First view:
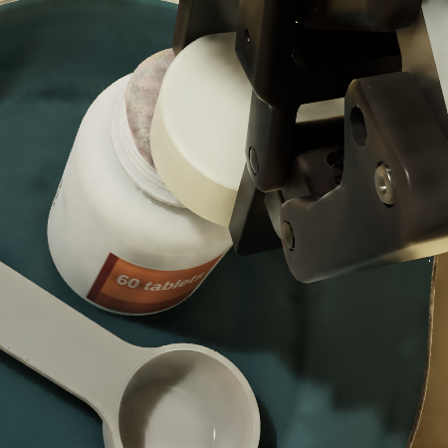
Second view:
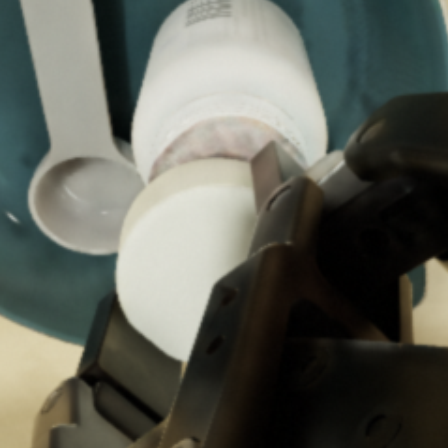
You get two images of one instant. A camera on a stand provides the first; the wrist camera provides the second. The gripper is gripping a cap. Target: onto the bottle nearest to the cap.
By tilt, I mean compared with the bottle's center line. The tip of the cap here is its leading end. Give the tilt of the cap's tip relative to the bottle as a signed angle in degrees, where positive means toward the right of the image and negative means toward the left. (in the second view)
-3°

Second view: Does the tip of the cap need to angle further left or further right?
Further right

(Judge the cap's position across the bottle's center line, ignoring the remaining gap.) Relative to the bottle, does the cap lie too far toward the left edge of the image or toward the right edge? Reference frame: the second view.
It lies too far toward the left edge.

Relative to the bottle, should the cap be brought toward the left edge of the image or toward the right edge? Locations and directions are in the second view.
It should be brought toward the right edge.

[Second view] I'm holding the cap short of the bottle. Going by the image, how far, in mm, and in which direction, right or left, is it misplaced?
3.3 mm, left

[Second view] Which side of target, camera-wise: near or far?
Far.

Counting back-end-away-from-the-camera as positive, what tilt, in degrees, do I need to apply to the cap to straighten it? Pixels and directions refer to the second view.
7 degrees

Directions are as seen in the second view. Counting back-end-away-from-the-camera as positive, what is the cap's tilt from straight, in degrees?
-7 degrees
